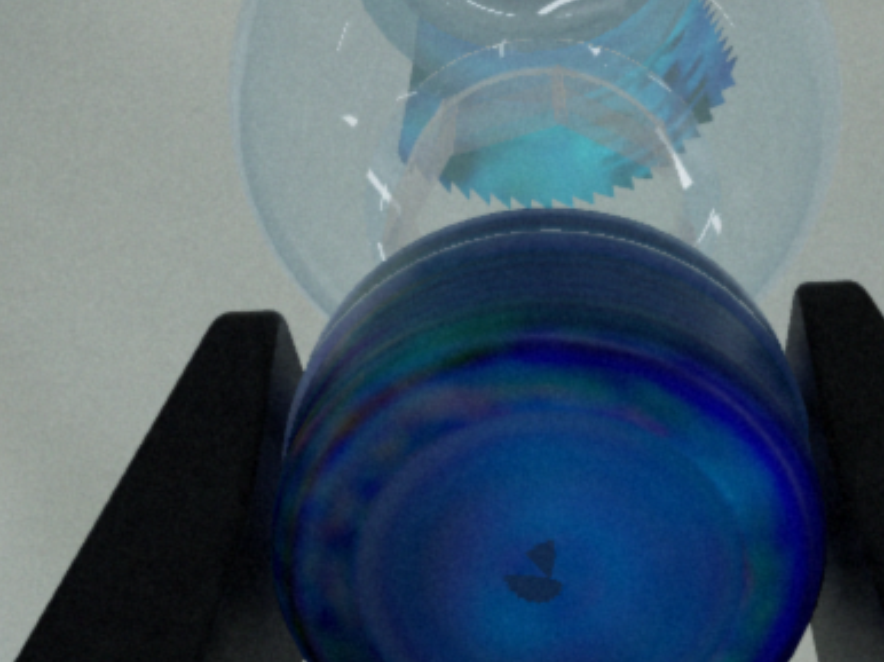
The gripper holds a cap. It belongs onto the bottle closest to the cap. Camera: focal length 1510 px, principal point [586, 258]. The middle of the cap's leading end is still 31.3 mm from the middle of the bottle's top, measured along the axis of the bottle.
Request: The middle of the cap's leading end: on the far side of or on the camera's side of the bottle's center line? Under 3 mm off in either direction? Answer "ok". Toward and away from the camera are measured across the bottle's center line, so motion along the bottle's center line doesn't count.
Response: ok
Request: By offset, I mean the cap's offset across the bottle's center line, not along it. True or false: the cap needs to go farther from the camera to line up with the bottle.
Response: True
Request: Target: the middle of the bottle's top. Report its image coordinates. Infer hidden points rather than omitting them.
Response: [545, 262]
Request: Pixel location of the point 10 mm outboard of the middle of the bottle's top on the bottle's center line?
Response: [548, 314]
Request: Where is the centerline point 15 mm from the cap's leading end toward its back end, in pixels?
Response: [550, 571]
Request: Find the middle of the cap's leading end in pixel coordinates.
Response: [548, 433]
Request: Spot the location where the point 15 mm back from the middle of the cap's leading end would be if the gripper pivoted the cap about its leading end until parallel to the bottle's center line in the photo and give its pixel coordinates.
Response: [555, 571]
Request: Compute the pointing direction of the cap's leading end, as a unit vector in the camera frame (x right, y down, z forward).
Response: [-0.03, -0.41, 0.91]
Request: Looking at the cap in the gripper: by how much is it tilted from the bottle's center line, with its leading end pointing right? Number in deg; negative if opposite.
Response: 1
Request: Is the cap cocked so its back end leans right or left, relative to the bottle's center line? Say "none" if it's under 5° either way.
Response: none
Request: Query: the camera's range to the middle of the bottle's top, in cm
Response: 12.8 cm
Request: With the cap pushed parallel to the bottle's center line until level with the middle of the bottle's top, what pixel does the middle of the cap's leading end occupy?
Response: [539, 241]
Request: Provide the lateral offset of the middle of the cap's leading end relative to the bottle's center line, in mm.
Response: 1.9 mm
